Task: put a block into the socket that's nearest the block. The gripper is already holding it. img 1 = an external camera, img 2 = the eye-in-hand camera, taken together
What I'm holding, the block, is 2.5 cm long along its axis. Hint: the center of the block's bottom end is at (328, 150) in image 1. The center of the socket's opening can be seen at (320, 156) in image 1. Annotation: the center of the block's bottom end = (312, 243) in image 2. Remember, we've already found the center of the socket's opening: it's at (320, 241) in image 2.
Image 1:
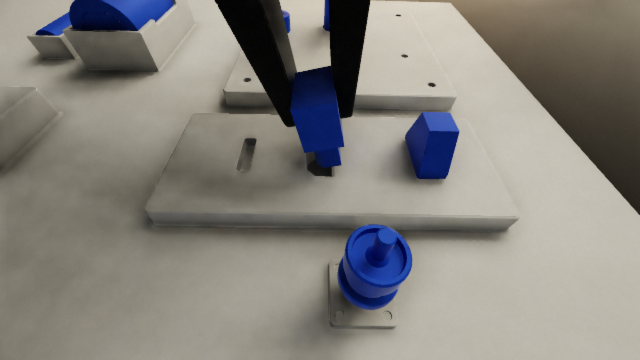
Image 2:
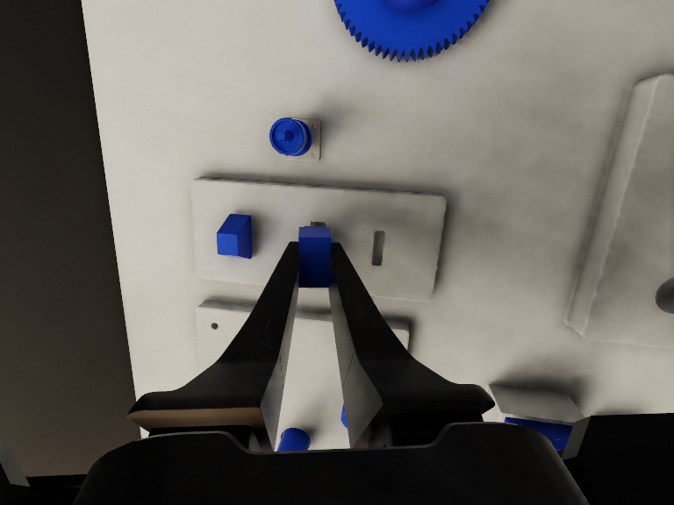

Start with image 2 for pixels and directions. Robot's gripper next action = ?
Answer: Tilt the block's back end 13 deg left and 3 deg up in the image, pivoting on its leading end. Move the block 3.0 mm right. Then push it straight in.
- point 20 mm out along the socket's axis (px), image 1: (321, 110)
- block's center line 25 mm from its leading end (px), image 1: (313, 86)
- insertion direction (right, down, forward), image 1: [-0.02, 0.63, 0.77]
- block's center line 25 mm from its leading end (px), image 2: (314, 263)
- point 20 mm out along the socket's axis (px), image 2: (311, 253)
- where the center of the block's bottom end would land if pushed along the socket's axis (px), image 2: (314, 242)
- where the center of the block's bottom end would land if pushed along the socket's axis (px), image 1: (328, 155)
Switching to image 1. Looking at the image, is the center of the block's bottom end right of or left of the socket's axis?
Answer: right
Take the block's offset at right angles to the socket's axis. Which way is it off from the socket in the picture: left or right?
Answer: Right
